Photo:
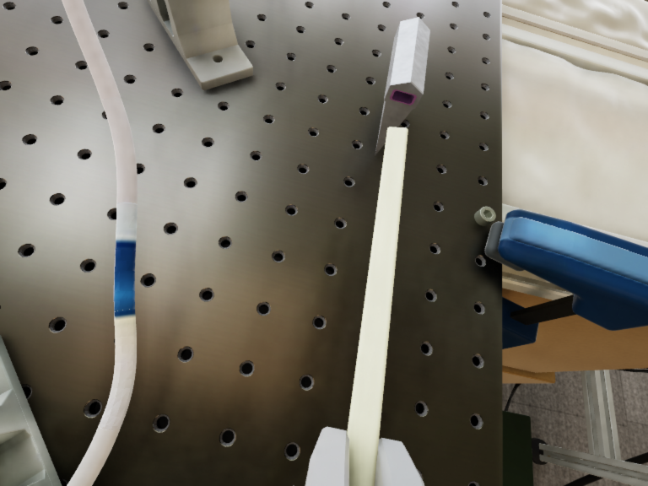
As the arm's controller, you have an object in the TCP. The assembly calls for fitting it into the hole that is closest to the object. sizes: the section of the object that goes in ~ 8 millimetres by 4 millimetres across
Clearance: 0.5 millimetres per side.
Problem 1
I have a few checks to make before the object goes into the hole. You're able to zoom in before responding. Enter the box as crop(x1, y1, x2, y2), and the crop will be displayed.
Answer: crop(300, 30, 470, 200)
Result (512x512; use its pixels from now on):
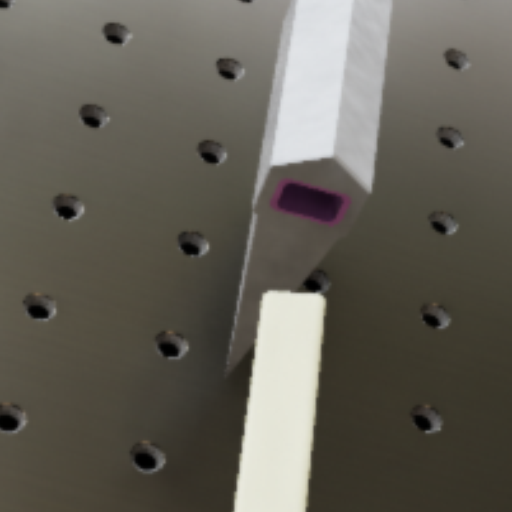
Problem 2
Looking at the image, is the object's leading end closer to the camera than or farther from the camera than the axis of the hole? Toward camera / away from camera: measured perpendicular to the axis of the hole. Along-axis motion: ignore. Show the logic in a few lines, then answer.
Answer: Leading end at (293, 301), hole at (310, 202)
Gap along the axis ≈ 27.0 mm
Pushed straight in, it lands at (314, 153)
Its miss has a component of 48.9 px closer to the camera
Scale that way ≈ 5.72 px/mm
Offset = 48.9 / 5.72 = 8.5 mm
=> Closer
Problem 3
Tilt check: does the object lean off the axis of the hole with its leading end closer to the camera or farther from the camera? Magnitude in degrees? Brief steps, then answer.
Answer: If it were straight, the object would be seen about 47° from end-on
It's seen about 43° from end-on
Its back end leans 47 - 43 = 4° closer to the camera, so its leading end points farther from the camera
=> 4° farther
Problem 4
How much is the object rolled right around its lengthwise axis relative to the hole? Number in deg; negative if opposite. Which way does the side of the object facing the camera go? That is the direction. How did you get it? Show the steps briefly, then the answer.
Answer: Across its leading end, its midline runs from (262, 299) to (324, 303)
Matched to the hole, that would run from (264, 293) to (322, 309)
So it's rolled about 15° left
=> -15
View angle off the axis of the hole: 42°
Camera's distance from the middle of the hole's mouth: 17.2 cm
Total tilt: 4°
